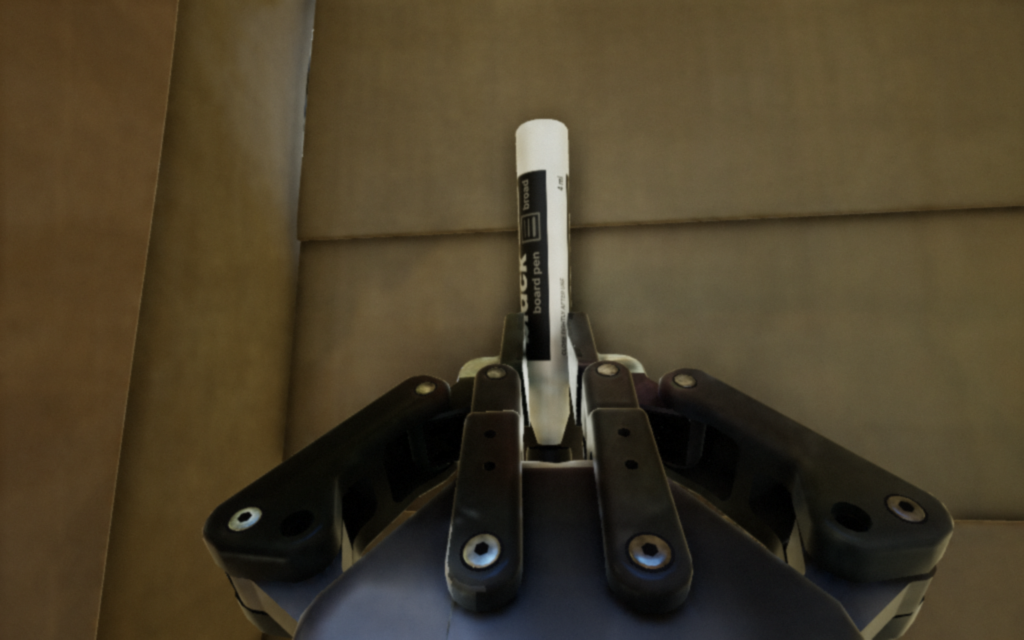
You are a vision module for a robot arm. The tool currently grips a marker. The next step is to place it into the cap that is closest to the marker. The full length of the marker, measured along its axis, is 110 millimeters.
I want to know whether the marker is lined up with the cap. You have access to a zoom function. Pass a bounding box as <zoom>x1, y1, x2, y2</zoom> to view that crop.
<zoom>440, 270, 630, 460</zoom>
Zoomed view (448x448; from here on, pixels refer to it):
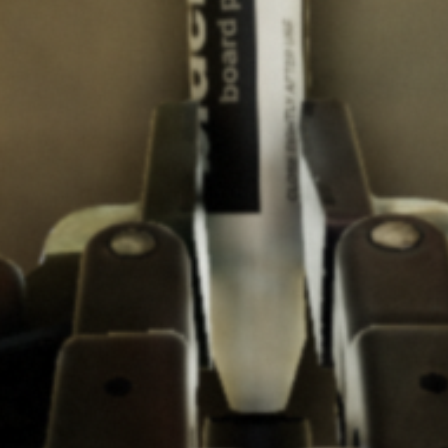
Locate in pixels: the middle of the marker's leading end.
(257, 406)
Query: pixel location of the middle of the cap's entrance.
(256, 421)
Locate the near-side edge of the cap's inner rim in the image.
(256, 426)
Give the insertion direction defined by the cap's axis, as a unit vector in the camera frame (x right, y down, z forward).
[0.01, 0.98, -0.18]
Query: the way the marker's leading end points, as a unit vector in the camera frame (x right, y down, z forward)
[0.02, 1.00, -0.05]
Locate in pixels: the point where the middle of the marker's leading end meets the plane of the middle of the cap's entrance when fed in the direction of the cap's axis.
(258, 420)
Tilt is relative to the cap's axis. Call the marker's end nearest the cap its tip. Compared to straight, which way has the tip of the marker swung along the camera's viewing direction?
Away from the camera
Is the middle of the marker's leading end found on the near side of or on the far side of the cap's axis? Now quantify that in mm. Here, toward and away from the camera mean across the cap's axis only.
Hard to tell from this view: somewhere between 4.0 mm to the near side and 13.0 mm to the far side. I'd look again from closer, or from another side.
